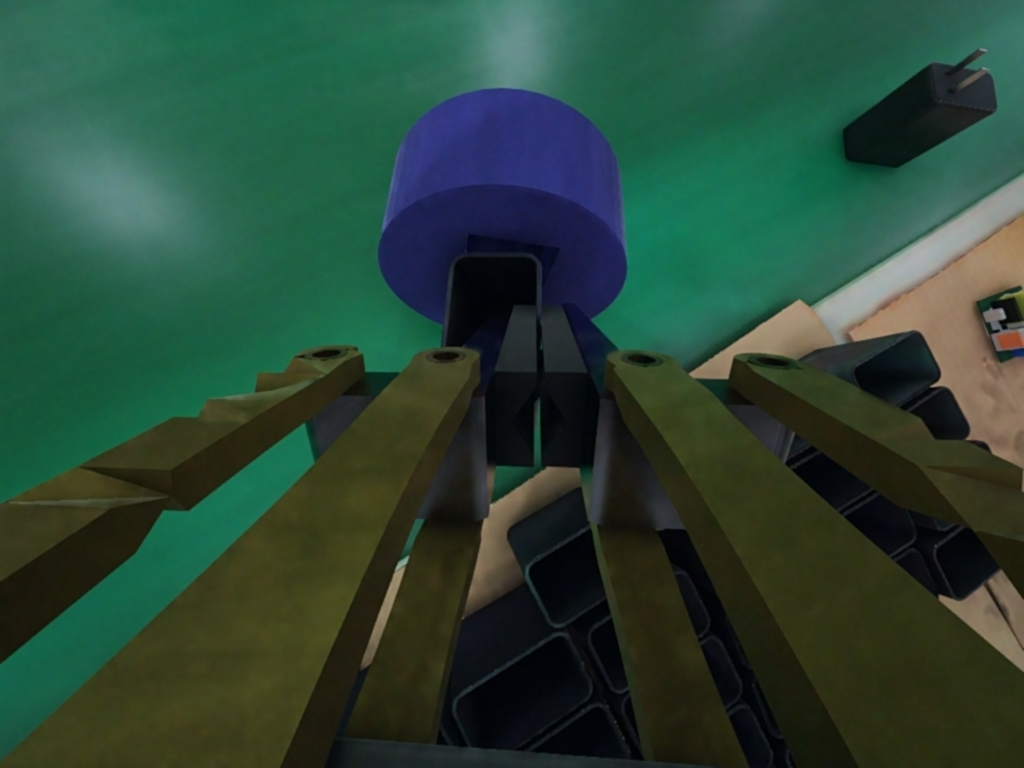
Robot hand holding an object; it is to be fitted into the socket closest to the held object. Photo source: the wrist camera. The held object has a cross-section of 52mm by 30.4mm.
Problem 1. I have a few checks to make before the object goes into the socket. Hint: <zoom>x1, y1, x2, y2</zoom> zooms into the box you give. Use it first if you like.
<zoom>440, 170, 610, 340</zoom>
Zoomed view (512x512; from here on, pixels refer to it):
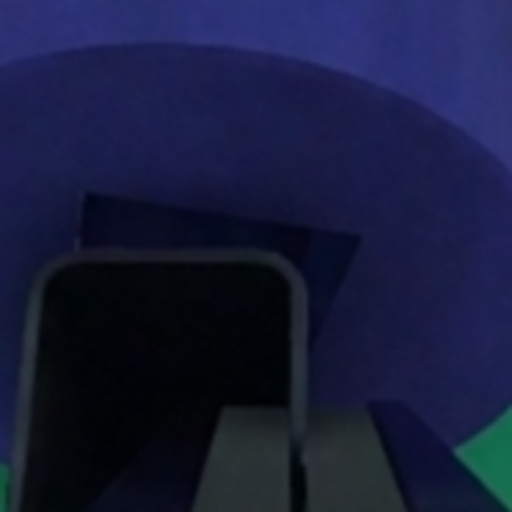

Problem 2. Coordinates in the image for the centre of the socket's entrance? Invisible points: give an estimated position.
(189, 348)

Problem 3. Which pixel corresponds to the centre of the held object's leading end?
(185, 375)

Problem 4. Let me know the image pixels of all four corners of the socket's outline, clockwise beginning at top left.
(80, 191), (363, 235), (264, 456), (61, 431)

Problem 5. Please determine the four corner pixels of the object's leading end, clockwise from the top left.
(51, 246), (288, 247), (282, 468), (113, 465)

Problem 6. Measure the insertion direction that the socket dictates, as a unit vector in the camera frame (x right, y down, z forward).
[0.04, -0.94, 0.32]

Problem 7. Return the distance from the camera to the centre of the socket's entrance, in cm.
15.6 cm

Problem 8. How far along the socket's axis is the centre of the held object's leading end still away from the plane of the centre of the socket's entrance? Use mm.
6 mm

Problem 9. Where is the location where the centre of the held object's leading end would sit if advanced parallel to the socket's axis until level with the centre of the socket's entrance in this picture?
(188, 334)

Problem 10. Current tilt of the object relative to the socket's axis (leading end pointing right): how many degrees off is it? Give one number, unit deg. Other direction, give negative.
0

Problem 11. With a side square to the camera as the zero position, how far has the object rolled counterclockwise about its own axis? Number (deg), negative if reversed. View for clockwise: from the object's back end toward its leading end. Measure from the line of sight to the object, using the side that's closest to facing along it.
6

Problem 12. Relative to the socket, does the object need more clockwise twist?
Yes.

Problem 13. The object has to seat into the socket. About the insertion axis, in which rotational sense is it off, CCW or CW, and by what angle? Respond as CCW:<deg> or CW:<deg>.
CCW:12

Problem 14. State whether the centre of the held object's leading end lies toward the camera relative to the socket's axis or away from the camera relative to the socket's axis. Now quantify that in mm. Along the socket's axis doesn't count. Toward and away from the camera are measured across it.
Toward, 3 mm

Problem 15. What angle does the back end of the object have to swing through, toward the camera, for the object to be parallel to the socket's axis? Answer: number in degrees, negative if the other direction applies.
1

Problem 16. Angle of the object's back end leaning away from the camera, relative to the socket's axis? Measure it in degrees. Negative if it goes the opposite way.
1
